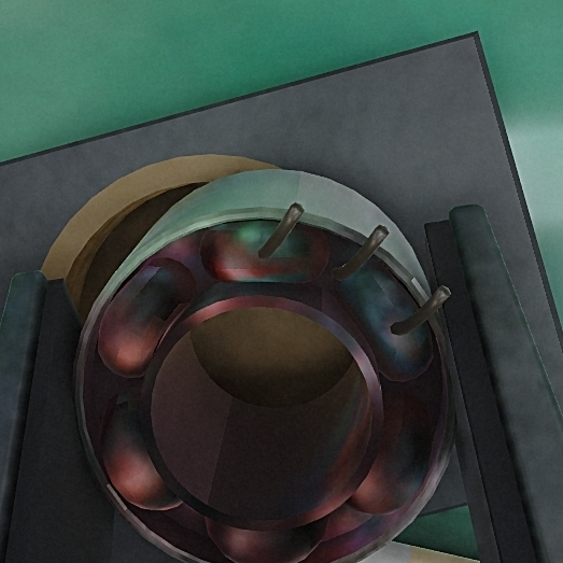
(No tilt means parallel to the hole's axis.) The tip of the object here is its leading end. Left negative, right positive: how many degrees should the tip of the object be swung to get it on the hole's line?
-2°
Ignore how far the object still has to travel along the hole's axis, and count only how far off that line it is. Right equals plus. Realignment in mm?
-10.1 mm
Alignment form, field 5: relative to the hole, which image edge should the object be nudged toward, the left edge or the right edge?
Left edge
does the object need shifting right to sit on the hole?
no
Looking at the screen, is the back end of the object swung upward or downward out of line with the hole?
downward
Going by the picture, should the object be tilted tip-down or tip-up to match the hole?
tip-down
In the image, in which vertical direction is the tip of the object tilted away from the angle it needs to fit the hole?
Up
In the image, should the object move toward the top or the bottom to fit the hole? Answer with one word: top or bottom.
bottom
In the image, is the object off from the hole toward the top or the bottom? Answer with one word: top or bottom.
top
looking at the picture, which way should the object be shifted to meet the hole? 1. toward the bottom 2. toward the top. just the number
1
